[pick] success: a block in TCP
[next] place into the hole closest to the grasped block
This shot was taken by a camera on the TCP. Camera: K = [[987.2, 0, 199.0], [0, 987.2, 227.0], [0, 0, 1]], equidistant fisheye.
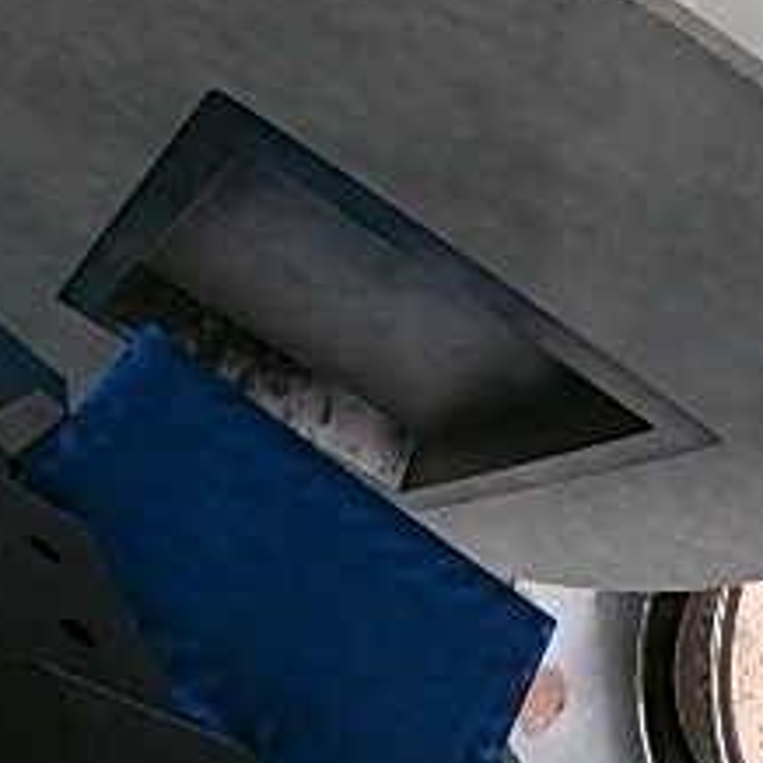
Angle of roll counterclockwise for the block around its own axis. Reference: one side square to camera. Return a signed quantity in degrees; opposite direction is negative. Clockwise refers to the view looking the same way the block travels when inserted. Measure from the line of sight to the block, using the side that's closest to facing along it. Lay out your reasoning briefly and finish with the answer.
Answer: Across its leading end, its midline runs from [86, 415] to [430, 661]
Square to the camera, that would run from [80, 432] to [450, 653]
So it's rolled about 12° clockwise
=> -12

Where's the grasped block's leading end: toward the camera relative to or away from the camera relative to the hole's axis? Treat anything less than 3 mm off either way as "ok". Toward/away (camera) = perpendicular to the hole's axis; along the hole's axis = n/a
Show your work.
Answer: Leading end at [263, 545], hole at [343, 364]
Gap along the axis ≈ 27.0 mm
Pushed straight in, it lands at [334, 389]
Its miss has a component of 27.1 px away from the camera
Scale that way ≈ 2.72 px/mm
Offset = 27.1 / 2.72 = 10.0 mm
=> away

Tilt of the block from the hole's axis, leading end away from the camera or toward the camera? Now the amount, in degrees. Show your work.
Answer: If it were straight, the block would be seen about 77° from end-on
It's seen about 66° from end-on
Its tail end leans 77 - 66 = 11° toward the camera, so its leading end points away from the camera
=> away, 11°

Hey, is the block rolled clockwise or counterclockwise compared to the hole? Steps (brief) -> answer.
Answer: Across its leading end, its midline runs from [86, 415] to [430, 661]
Matched to the hole, that would run from [92, 407] to [418, 664]
So it's rolled about 6° counterclockwise
=> counterclockwise

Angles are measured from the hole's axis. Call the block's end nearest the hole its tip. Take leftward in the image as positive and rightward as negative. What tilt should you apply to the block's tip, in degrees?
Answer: 6°

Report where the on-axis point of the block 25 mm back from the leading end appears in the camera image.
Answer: [172, 687]

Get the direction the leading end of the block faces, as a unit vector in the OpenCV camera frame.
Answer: [0.51, -0.62, 0.60]

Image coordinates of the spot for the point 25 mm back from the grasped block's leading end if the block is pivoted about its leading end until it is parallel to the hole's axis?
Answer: [187, 701]
